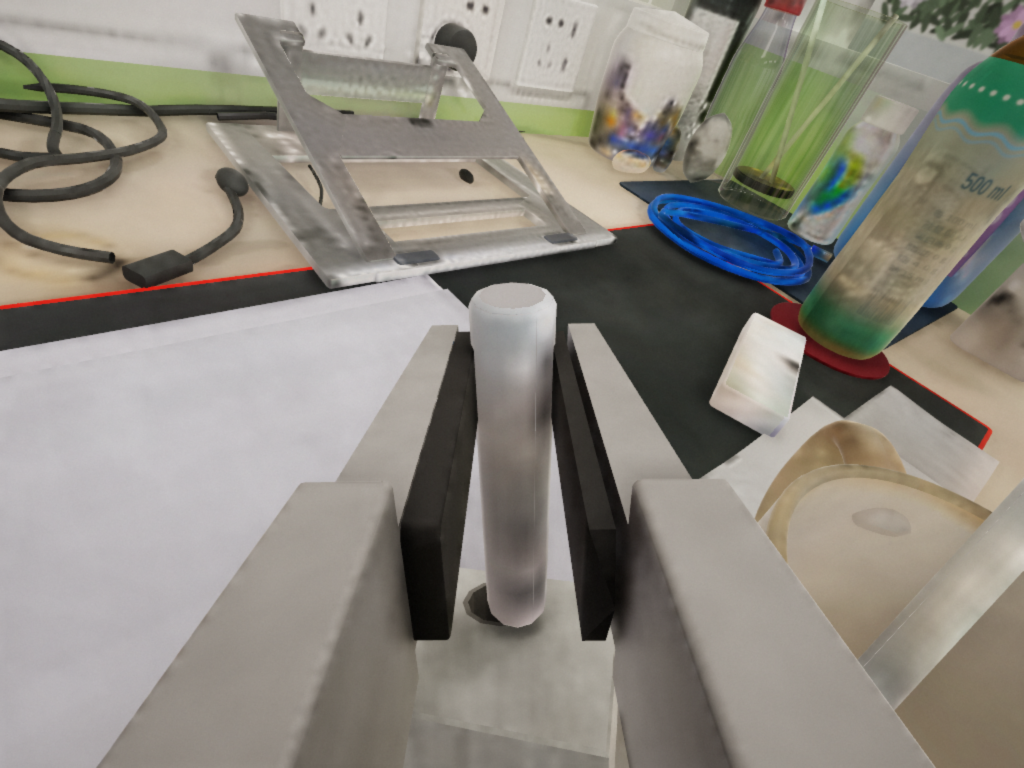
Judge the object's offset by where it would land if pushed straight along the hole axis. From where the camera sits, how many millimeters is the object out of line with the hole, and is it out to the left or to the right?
3 mm, to the right
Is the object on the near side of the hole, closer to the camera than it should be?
Yes
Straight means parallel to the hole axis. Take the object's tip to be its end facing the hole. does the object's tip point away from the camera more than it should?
yes
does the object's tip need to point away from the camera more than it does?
no
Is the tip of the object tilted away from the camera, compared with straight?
Yes
